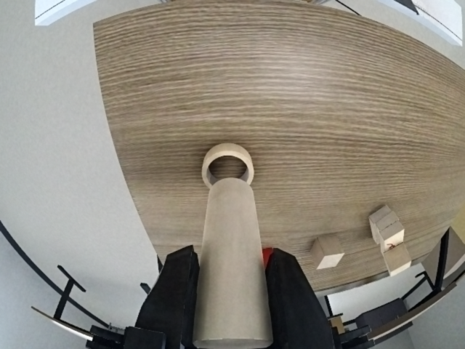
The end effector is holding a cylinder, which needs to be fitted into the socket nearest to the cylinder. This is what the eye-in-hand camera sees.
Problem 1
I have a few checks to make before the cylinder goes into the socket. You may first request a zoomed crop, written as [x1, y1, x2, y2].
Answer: [130, 79, 400, 349]
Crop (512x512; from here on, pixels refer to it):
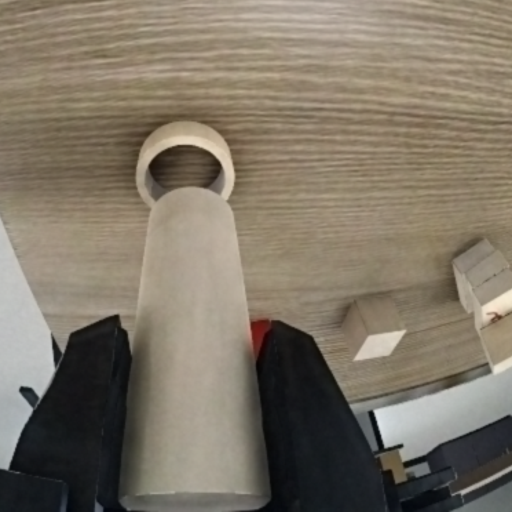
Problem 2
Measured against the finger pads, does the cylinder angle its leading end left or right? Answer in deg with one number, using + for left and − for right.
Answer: 0
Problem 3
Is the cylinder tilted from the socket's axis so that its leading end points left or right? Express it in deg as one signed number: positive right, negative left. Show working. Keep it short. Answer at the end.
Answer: Leading end at [191, 222]
50 mm back along its center line: [192, 345]
If it were straight, that would be at [195, 348]
The difference has a component of 2.9 px left
At about 4.09 px/mm, that's 2.9 / 4.09 = 0.7 mm
Its back end leans asin(0.7 / 50) = 1° that way, so its leading end points right
Answer: 1
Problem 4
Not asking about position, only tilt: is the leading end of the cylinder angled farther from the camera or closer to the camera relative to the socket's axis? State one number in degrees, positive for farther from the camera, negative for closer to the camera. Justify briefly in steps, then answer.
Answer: If it were straight, the cylinder would be seen about 39° from end-on
It's seen about 37° from end-on
Its back end leans 39 - 37 = 2° closer to the camera, so its leading end points farther from the camera
Answer: 2
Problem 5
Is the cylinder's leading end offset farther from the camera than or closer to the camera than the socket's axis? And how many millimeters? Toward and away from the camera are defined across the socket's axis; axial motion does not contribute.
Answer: Closer, 1.9 mm
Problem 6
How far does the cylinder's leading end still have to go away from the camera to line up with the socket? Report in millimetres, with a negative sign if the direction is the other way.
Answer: 1.9
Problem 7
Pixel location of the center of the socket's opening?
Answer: [185, 180]
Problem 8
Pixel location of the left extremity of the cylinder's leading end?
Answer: [149, 222]
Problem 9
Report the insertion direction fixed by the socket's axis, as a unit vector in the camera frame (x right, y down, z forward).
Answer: [-0.03, -0.53, 0.84]
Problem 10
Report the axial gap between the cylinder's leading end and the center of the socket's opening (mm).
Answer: 29.7 mm
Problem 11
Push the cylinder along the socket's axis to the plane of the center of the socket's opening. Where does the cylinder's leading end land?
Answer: [190, 176]
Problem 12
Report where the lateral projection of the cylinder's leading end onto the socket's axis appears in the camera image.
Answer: [185, 226]
